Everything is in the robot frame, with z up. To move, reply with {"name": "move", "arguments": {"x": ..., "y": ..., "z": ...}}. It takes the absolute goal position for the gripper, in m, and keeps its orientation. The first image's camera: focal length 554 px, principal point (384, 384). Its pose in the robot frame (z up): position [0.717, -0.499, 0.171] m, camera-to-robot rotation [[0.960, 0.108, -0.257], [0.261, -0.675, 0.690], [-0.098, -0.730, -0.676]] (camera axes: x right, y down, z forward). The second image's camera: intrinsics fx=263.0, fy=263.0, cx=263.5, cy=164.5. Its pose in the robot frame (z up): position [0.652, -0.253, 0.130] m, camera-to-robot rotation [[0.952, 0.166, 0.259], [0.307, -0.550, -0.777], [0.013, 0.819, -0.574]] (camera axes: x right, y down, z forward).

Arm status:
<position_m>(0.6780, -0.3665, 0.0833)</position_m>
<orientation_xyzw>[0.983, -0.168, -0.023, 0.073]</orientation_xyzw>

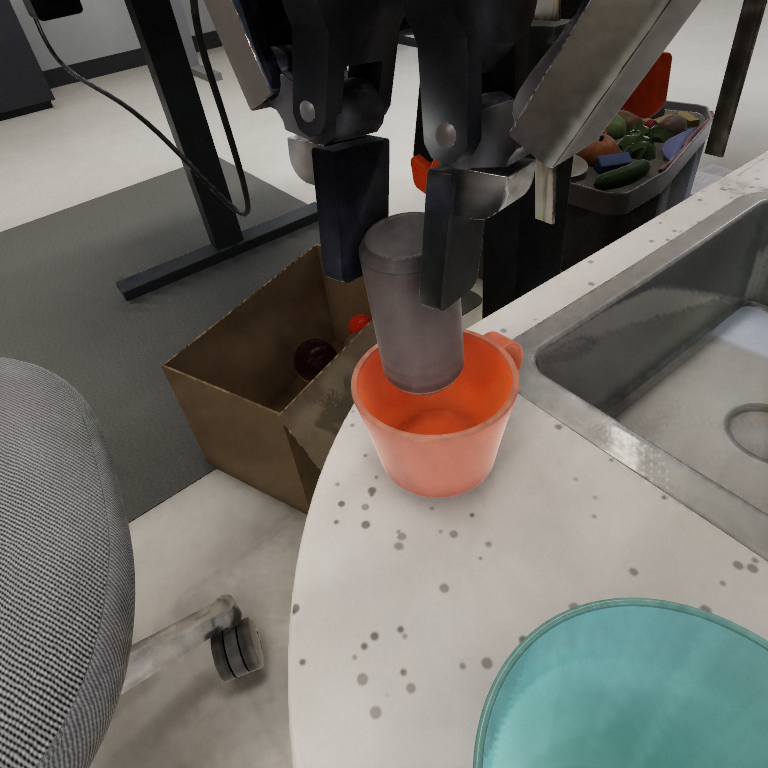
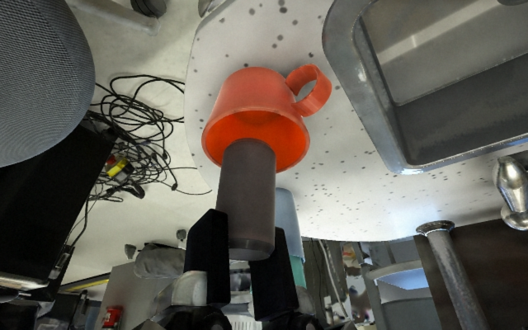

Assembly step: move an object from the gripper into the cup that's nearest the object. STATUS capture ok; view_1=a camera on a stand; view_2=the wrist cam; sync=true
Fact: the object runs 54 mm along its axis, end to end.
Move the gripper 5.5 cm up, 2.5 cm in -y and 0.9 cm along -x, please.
{"name": "move", "arguments": {"x": 0.6690, "y": -0.3915, "z": 0.1383}}
